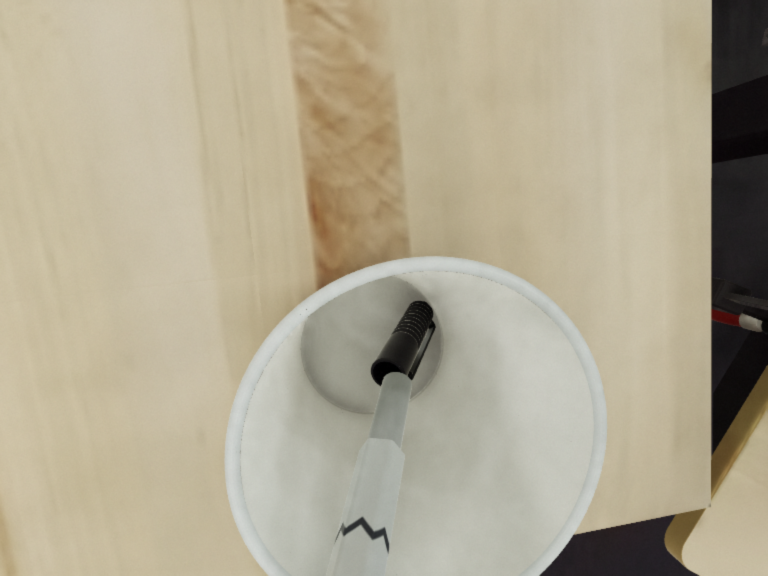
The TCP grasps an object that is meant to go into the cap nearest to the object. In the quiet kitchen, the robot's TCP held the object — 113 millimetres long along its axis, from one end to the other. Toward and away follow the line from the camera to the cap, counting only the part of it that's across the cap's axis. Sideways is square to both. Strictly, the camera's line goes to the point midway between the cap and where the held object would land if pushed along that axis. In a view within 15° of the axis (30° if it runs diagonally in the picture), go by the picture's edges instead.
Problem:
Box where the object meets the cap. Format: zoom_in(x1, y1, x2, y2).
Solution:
zoom_in(310, 320, 490, 500)
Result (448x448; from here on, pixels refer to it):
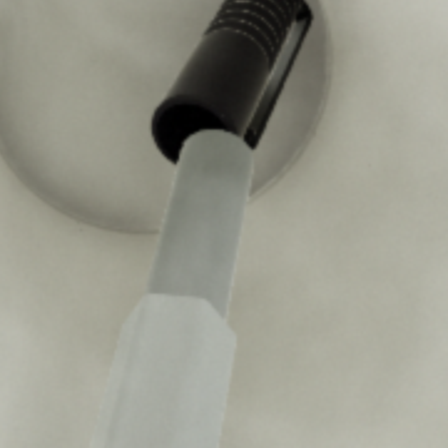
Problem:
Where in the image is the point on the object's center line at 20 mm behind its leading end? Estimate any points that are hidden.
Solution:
(190, 282)
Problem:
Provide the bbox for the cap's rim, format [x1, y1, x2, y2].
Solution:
[156, 103, 230, 167]
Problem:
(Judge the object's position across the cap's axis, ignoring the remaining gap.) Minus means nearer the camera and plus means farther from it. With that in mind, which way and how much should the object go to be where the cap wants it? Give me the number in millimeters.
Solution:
+9.1 mm
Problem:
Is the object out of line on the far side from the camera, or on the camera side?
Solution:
On the camera side, 9.1 mm.
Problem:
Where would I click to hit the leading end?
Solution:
(217, 158)
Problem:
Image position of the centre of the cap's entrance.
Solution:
(193, 136)
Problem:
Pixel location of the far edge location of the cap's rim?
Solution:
(179, 162)
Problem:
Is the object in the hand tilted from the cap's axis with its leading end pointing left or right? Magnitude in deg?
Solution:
9 deg left
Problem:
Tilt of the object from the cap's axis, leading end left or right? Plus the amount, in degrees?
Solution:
9 deg left
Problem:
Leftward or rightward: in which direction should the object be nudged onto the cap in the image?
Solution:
Leftward
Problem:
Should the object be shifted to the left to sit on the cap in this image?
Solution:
Yes
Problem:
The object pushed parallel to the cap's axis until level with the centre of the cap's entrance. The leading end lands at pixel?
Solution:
(244, 101)
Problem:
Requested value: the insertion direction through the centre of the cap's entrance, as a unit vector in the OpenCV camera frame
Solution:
[0.31, -0.41, 0.86]
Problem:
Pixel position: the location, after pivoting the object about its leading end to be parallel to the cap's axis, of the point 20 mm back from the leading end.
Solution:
(163, 269)
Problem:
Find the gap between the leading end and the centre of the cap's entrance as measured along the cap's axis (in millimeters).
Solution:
12.5
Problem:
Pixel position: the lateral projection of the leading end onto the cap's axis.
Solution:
(162, 193)
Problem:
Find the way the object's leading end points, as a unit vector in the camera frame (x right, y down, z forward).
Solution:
[0.17, -0.48, 0.86]
